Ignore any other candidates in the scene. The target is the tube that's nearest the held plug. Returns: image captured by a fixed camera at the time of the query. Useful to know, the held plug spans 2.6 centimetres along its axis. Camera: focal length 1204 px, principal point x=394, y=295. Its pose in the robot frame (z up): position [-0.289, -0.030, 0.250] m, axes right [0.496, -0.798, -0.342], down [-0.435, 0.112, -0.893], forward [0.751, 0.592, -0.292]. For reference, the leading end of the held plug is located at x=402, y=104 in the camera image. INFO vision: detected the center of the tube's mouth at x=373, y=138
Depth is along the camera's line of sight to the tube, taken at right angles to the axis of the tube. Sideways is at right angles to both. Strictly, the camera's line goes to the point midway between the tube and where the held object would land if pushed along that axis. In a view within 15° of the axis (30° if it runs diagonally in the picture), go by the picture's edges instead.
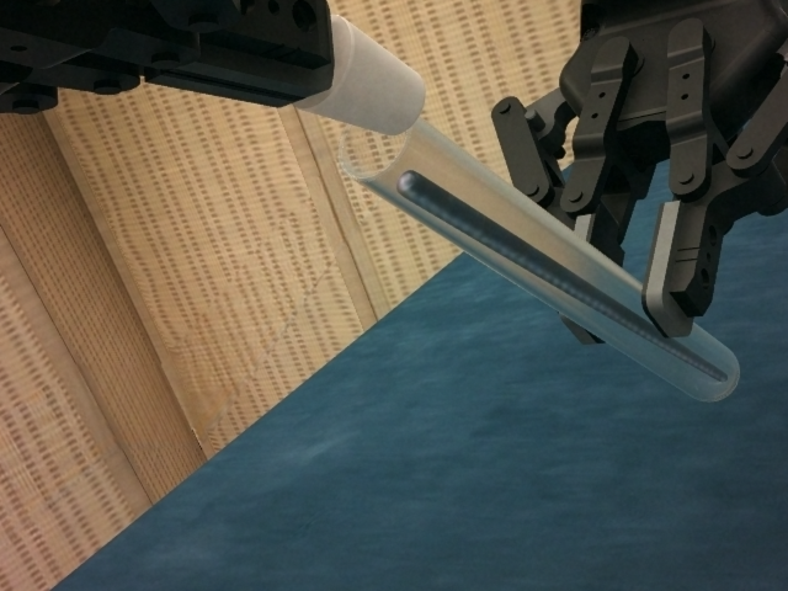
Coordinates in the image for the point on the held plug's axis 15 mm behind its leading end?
x=353, y=80

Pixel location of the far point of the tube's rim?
x=351, y=121

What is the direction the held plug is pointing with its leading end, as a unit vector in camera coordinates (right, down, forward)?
[0.69, 0.23, 0.69]

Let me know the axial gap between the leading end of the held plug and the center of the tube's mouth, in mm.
5.4

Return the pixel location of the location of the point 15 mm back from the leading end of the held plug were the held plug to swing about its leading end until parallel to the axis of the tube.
x=360, y=72

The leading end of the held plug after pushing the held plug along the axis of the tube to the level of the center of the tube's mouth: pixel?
x=416, y=115

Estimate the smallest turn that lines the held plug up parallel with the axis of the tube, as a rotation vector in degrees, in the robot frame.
[5, 5, 5]

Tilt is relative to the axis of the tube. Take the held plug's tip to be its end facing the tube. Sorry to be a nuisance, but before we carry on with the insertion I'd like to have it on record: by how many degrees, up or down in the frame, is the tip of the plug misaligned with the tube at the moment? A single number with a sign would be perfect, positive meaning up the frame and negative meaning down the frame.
+8°

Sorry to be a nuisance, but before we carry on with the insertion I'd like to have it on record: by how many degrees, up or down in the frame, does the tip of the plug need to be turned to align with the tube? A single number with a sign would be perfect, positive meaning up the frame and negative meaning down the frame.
-8°

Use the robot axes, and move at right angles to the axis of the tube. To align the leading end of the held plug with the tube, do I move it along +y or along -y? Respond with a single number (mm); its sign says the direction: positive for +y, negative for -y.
11.8

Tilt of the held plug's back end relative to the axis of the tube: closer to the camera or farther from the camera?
Farther

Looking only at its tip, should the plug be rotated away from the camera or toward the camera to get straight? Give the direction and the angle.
Away from the camera, 2°

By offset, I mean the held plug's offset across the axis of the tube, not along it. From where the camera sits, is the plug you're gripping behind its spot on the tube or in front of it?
In front

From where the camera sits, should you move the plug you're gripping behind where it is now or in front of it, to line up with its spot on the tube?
Behind

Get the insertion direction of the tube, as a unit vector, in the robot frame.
[0.70, 0.00, -0.72]
